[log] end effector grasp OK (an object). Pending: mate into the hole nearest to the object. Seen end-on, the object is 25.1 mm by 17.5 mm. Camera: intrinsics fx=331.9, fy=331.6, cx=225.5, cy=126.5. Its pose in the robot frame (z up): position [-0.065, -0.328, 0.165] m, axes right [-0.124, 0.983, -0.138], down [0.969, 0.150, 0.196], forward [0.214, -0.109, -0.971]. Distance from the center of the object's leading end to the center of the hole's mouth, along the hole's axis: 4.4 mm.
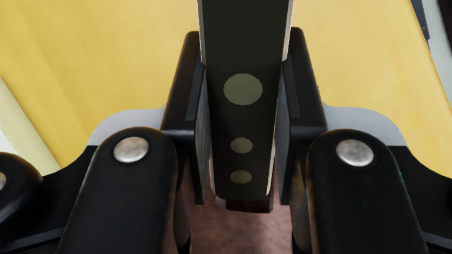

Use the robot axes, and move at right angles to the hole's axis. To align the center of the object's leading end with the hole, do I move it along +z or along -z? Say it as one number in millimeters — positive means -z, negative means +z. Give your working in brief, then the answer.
Move right ≈ 2.1 mm, along [-0.10, 0.99, -0.07]
Move farther from the camera ≈ -0.3 mm, along [-0.43, -0.11, -0.90]
z: 2.1 × -0.07 + -0.3 × -0.9 = 0.1 mm
=> -0.1
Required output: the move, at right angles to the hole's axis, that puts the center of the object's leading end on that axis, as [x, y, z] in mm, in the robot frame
[-0.1, 2.2, 0.2]
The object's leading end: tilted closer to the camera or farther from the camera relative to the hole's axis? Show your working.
Leading end at [240, 170]
50 mm back along its center line: [244, 31]
If it were straight, that would be at [245, 22]
The difference has a component of 8.6 px closer to the camera
At about 1.59 px/mm, that's 8.6 / 1.59 = 5.4 mm
Its tail end leans asin(5.4 / 50) = 6° that way, so its leading end points farther from the camera
=> farther
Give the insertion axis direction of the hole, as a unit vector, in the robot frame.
[0.90, 0.06, -0.44]
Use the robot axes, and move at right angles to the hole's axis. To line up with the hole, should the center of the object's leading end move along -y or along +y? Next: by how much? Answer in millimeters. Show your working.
Move right ≈ 2.1 mm, along [-0.10, 0.99, -0.07]
Move farther from the camera ≈ -0.3 mm, along [-0.43, -0.11, -0.90]
y: 2.1 × 0.99 + -0.3 × -0.11 = 2.1 mm
=> +y, 2.1 mm
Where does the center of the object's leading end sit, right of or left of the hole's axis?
left
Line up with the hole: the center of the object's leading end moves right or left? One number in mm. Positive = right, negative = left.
2.1
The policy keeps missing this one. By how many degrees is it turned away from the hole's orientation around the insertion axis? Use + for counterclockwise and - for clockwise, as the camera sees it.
5°
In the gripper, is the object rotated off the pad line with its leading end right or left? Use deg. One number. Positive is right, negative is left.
-1
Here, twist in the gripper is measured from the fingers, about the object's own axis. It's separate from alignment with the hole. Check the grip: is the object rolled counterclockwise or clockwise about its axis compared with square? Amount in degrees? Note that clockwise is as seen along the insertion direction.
0 degrees
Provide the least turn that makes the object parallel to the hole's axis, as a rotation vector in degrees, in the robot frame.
[1, -6, 0]
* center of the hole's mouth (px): [246, 181]
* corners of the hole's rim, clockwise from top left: [225, 153], [274, 157], [273, 215], [213, 208]
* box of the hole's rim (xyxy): [213, 153, 274, 215]
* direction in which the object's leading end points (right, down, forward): [0.02, 0.72, 0.69]
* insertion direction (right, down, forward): [0.01, 0.79, 0.61]
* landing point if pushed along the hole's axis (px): [240, 179]
